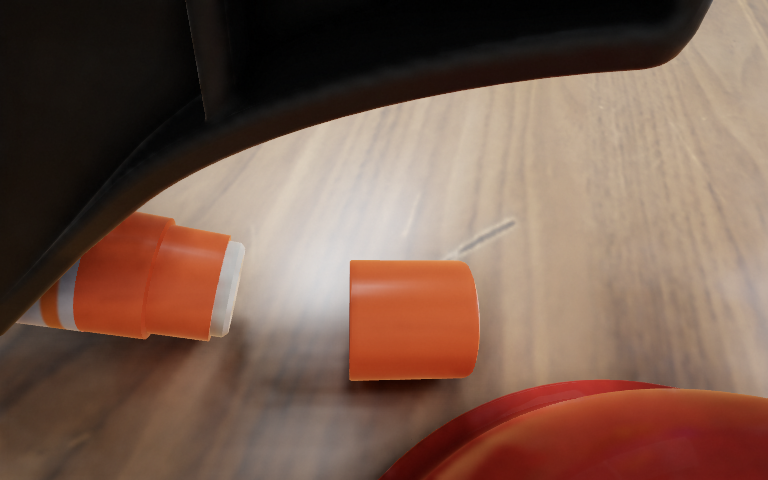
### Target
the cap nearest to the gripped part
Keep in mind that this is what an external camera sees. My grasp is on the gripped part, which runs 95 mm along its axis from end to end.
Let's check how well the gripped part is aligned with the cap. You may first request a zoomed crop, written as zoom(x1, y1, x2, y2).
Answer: zoom(40, 110, 410, 480)
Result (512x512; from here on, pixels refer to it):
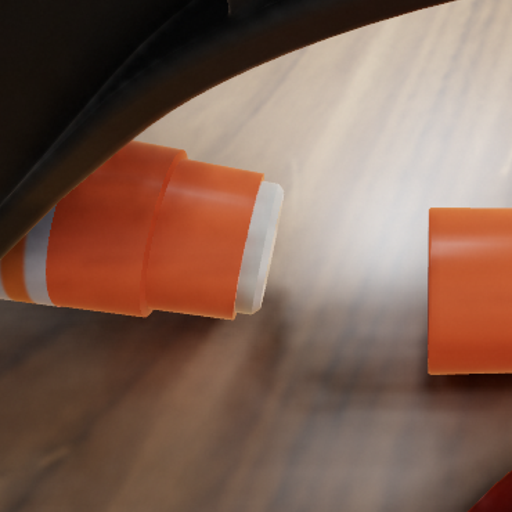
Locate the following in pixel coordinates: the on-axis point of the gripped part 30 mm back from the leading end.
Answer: (65, 215)
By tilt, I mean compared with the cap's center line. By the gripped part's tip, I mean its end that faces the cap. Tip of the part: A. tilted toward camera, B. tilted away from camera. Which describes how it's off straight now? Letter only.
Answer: B
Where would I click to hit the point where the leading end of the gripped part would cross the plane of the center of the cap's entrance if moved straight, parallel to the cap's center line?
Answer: (428, 248)
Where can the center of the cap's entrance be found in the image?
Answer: (428, 289)
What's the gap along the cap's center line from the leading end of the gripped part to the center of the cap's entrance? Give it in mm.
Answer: 24.8 mm
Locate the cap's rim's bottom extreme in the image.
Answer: (428, 366)
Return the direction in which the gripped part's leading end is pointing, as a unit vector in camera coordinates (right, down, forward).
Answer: [0.95, 0.19, 0.25]
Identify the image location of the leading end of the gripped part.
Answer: (272, 249)
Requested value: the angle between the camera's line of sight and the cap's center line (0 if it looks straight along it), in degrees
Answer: 89.8 deg
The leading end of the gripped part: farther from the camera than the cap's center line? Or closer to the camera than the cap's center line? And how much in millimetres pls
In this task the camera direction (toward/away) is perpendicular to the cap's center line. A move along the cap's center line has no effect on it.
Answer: Can't tell exactly from this view: somewhere between 5.0 mm closer and 25.0 mm farther. A closer look or another angle would help.
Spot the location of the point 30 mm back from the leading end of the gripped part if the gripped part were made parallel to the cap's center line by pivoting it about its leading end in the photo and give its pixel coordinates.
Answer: (76, 250)
